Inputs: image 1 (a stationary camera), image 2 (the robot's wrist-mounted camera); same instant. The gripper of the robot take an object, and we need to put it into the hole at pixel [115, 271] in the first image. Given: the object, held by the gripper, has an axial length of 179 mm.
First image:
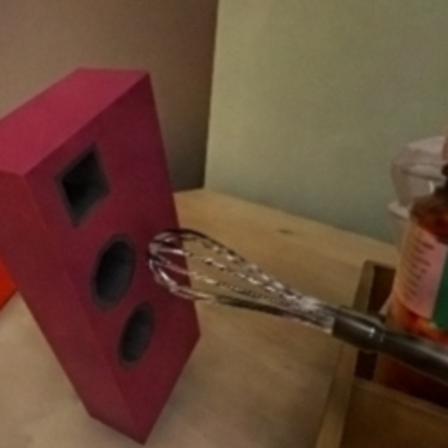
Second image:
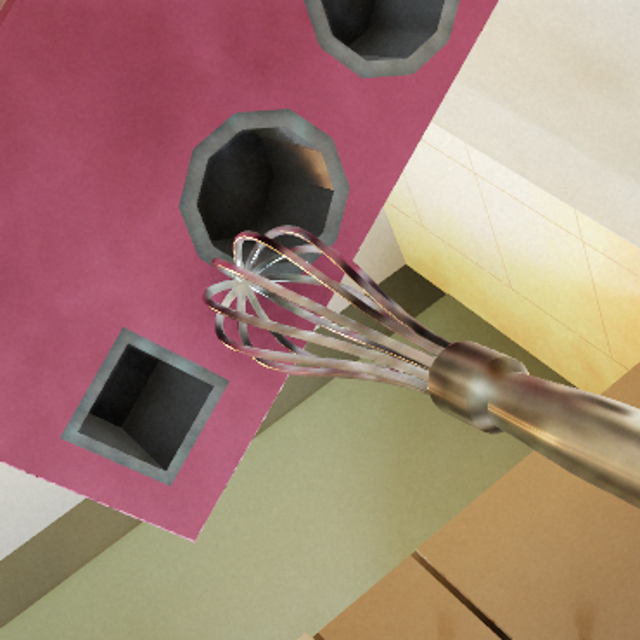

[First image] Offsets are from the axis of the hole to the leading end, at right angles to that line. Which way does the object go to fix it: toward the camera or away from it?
Away from the camera, 9 mm.
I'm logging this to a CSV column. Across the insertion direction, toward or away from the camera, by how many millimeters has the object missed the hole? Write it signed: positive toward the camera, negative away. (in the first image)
9
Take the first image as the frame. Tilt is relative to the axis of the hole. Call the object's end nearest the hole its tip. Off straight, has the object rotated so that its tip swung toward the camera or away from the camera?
Away from the camera
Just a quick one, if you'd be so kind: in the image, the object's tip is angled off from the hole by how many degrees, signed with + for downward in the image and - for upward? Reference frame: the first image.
-5°
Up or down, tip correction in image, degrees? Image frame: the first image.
Down 5°
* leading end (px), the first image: (151, 248)
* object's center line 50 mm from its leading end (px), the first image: (315, 311)
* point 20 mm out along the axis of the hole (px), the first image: (165, 288)
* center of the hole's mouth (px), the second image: (267, 197)
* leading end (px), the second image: (242, 280)
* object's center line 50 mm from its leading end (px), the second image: (431, 365)
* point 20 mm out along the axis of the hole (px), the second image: (318, 214)
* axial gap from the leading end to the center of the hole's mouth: 16 mm
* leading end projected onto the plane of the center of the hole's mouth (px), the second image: (207, 262)
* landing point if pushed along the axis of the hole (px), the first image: (110, 237)
